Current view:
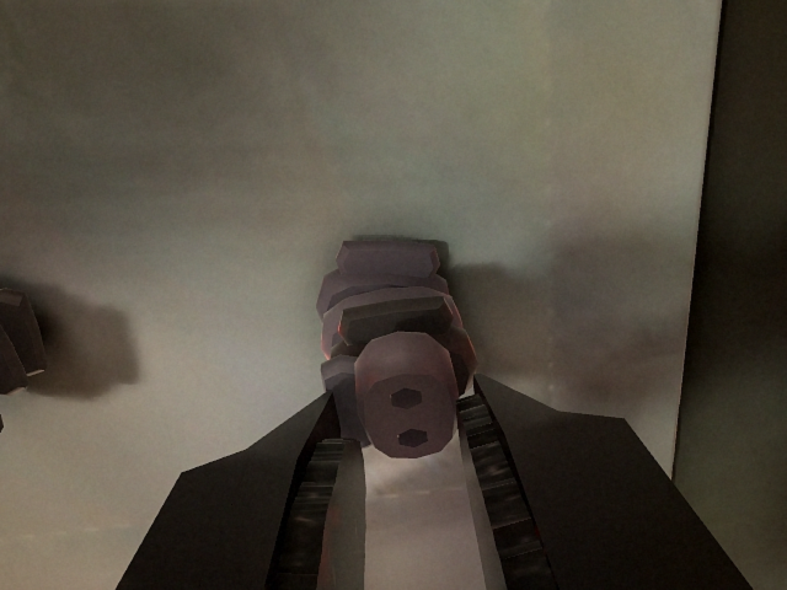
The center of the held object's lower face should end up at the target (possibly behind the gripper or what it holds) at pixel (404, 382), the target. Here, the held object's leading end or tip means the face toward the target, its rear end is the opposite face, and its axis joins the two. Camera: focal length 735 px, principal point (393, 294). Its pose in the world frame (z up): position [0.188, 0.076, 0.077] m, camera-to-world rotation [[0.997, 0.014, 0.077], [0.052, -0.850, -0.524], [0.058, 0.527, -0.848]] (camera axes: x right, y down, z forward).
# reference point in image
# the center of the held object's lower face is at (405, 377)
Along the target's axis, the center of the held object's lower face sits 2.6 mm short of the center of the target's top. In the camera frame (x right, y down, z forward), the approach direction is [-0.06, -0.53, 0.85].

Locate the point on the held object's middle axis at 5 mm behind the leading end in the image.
(408, 405)
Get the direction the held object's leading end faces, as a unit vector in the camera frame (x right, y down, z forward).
[-0.07, -0.70, 0.71]
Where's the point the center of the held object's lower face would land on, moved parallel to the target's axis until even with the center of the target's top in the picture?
(404, 366)
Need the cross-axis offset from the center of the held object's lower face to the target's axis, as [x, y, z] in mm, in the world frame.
[0.2, -2.9, 0.0]
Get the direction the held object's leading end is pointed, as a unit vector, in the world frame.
[-0.03, 0.22, -0.98]
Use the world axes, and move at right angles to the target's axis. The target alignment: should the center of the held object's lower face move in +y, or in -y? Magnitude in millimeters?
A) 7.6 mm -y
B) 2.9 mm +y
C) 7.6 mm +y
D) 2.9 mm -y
D
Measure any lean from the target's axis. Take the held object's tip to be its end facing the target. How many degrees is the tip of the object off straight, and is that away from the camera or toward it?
13°, toward the camera
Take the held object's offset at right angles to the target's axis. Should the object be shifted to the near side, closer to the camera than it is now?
No
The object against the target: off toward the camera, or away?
toward the camera
